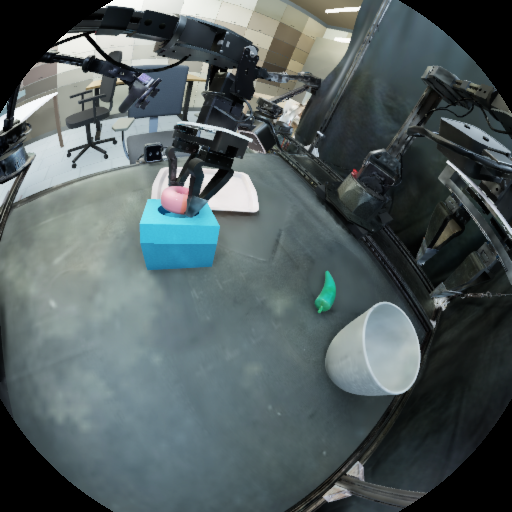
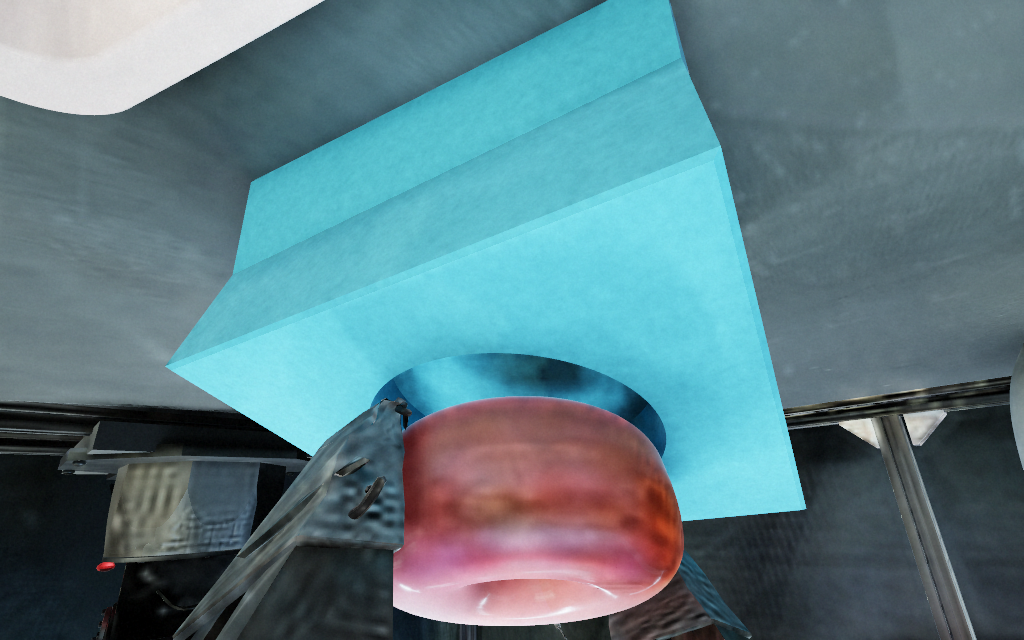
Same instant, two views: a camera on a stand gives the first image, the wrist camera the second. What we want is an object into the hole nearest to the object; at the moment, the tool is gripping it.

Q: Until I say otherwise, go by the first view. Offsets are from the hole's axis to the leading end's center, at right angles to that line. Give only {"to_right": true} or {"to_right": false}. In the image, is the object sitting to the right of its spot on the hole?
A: {"to_right": true}
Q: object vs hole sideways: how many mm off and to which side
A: 0.8 mm, right
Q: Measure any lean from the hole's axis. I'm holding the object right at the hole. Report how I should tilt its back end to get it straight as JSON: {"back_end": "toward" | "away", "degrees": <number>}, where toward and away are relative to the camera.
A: {"back_end": "away", "degrees": 3}
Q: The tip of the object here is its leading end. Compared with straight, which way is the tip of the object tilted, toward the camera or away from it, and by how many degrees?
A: Away from the camera, 3°
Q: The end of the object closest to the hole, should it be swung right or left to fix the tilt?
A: It should be swung right.
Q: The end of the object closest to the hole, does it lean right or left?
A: It leans left.
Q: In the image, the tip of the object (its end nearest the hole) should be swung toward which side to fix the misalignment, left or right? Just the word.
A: right
